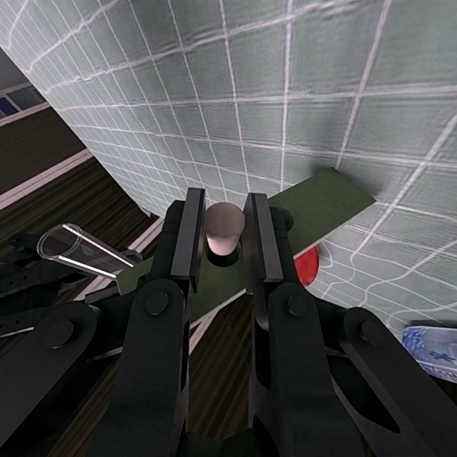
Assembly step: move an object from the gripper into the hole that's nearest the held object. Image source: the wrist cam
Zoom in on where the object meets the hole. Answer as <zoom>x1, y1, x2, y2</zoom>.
<zoom>170, 200, 270, 300</zoom>
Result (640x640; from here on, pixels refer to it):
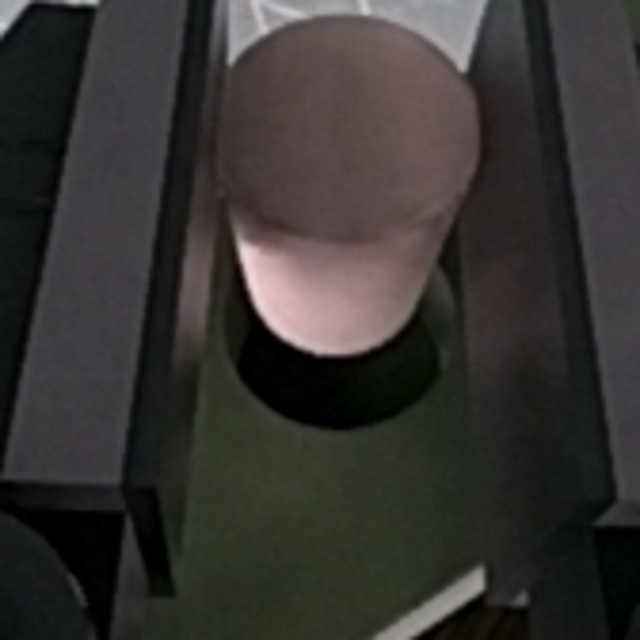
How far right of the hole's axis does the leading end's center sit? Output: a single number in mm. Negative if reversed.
-0.3
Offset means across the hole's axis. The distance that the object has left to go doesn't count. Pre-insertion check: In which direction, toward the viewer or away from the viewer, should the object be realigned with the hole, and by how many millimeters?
Toward the viewer, 1.8 mm
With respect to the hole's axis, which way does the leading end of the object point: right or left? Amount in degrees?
left, 2°
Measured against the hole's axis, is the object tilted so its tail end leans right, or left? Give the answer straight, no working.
right
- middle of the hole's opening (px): (339, 315)
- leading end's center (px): (335, 275)
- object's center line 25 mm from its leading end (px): (345, 131)
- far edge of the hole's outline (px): (338, 212)
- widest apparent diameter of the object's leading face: 172 px
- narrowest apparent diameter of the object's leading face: 157 px
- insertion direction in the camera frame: [-0.03, 0.49, 0.87]
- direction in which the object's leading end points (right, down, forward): [-0.06, 0.49, 0.87]
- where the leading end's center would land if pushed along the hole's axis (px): (336, 298)
